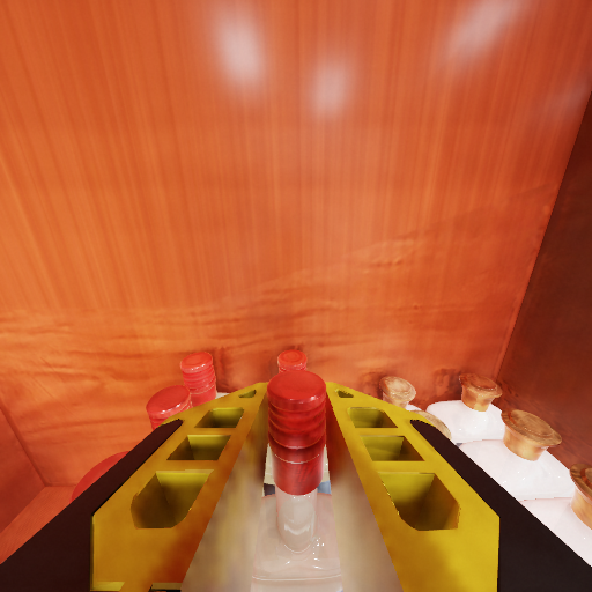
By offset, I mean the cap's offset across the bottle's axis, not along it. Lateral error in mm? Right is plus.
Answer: 1 mm

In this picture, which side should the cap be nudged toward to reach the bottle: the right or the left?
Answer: It should be nudged toward the left.

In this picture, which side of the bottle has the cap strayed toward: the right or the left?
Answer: It has strayed toward the right.

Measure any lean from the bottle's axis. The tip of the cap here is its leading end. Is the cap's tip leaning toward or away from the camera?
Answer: It's leaning toward the camera.

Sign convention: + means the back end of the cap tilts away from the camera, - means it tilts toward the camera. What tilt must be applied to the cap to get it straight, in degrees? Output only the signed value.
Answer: -11

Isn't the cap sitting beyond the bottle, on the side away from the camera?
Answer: No

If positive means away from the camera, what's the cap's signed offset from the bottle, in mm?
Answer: -4 mm

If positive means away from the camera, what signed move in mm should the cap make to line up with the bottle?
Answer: +4 mm
